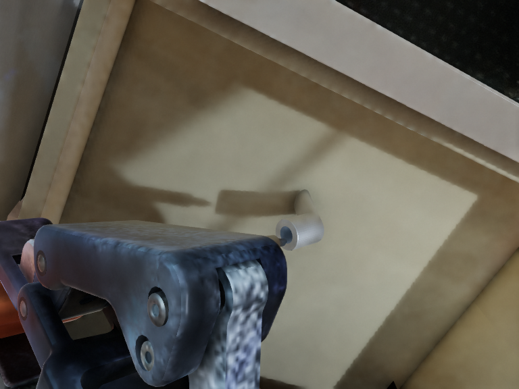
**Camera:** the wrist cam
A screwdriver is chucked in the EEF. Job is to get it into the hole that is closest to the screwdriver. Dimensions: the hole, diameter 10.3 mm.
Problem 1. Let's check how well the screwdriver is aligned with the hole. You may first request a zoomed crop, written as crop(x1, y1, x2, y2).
crop(230, 210, 330, 310)
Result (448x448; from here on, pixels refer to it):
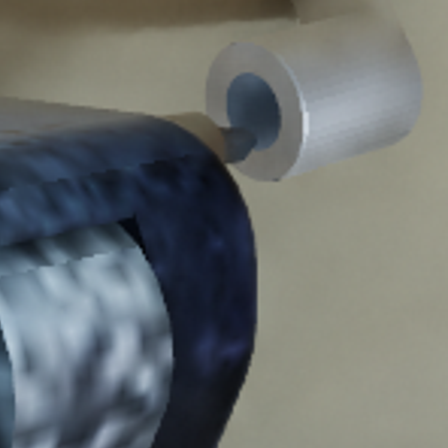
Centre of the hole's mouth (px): [253, 111]
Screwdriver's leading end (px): [254, 139]
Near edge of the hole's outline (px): [278, 104]
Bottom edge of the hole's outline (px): [264, 150]
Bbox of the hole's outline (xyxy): [226, 72, 280, 150]
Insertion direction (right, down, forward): [0.76, -0.14, 0.63]
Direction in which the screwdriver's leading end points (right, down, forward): [0.67, -0.03, 0.74]
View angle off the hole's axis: 48 degrees
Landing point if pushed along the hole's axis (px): [266, 135]
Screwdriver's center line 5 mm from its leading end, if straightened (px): [226, 147]
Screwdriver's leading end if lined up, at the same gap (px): [241, 115]
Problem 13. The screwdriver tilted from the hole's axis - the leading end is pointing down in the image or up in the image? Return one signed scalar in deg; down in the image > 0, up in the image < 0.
4
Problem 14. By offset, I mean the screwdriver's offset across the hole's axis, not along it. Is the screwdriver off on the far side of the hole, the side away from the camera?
No
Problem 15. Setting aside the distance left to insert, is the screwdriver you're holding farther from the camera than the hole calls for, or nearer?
Nearer
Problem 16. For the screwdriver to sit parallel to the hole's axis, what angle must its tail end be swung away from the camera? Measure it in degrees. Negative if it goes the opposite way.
9
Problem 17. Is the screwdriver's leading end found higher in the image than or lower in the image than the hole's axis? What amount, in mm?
Lower, 3 mm
